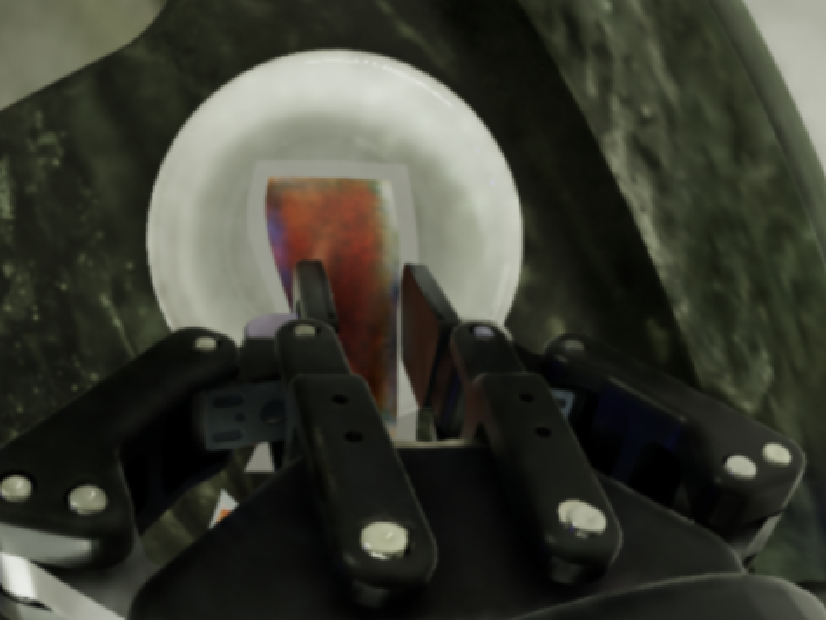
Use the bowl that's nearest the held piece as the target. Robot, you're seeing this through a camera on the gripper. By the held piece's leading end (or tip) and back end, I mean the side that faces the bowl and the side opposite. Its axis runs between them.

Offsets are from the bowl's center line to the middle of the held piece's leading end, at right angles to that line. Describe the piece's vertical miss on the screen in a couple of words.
Too far down
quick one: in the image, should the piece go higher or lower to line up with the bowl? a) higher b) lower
a
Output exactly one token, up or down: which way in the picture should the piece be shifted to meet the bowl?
up
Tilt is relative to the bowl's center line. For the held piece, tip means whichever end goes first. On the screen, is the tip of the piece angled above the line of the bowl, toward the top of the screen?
No
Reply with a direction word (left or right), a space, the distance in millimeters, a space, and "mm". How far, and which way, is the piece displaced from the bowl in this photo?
left 8.5 mm
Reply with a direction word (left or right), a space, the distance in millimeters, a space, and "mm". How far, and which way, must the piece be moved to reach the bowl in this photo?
right 8.5 mm
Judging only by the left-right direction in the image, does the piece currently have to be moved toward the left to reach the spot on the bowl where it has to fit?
No
